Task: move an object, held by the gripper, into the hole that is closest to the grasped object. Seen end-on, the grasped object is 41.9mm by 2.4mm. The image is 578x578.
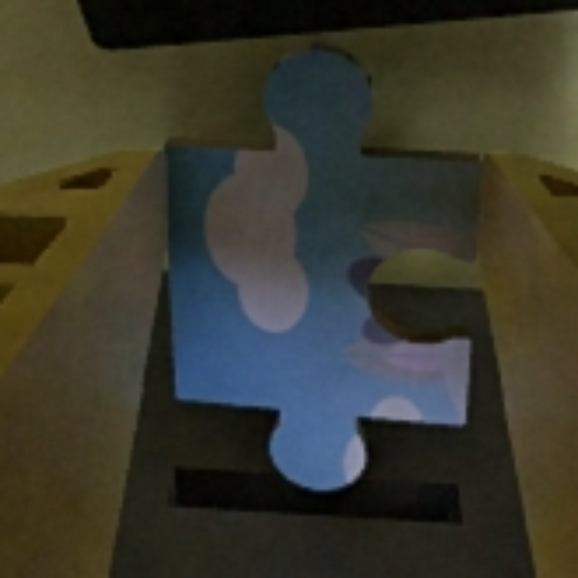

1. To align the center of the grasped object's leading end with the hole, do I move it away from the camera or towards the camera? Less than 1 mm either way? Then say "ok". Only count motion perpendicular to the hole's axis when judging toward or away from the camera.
ok
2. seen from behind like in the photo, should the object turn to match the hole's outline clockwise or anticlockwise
anticlockwise
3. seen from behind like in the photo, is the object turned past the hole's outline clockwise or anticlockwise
clockwise
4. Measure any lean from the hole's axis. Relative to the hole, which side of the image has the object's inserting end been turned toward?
Right
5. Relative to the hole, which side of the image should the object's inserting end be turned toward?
Left
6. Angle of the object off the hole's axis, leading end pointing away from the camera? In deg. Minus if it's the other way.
-13
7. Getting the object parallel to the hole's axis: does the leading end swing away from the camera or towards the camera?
Away
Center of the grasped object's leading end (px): (318, 481)
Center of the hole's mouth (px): (315, 495)
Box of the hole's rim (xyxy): [166, 466, 463, 524]
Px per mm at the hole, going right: 6.5
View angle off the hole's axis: 25°
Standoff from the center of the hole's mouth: 4.7 mm
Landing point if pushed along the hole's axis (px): (316, 498)
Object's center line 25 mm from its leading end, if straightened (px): (328, 382)
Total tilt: 14°
